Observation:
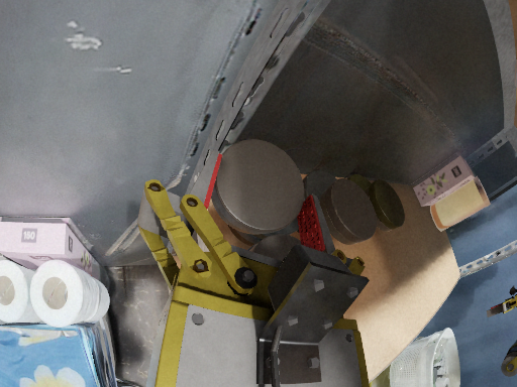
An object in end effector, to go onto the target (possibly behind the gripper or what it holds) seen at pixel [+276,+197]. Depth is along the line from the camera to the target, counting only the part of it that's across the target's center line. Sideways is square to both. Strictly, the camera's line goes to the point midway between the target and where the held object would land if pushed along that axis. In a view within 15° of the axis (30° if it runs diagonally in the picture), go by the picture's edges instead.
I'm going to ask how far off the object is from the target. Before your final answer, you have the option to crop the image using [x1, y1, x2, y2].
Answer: [110, 100, 390, 380]
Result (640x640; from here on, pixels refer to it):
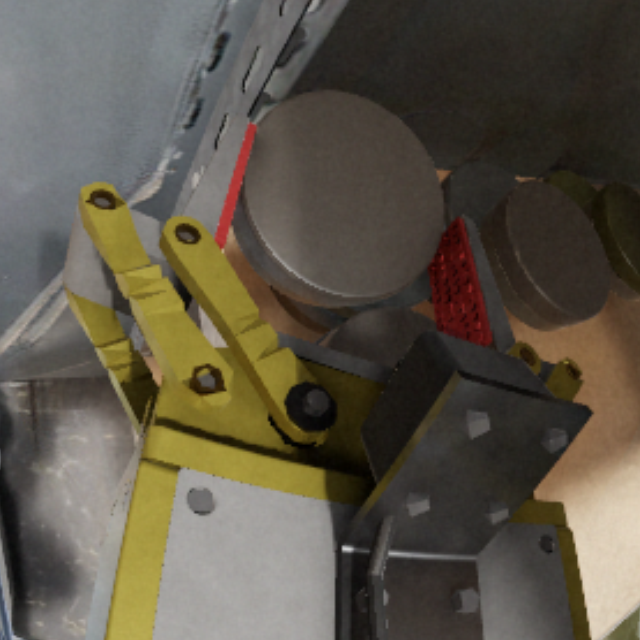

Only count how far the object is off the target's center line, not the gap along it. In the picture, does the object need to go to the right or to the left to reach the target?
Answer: It needs to go to the right.

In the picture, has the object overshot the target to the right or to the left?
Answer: It has overshot to the left.

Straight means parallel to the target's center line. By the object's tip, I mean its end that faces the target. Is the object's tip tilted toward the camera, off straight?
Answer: No.

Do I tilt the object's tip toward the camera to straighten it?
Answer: Yes.

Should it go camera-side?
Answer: No.
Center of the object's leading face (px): [324, 210]
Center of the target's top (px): [381, 223]
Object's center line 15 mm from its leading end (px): [340, 197]
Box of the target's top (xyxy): [300, 151, 450, 305]
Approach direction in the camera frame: [-0.44, 0.48, 0.76]
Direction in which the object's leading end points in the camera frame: [-0.41, 0.30, 0.86]
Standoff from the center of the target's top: 15.4 mm
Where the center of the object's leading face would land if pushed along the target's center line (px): [308, 228]
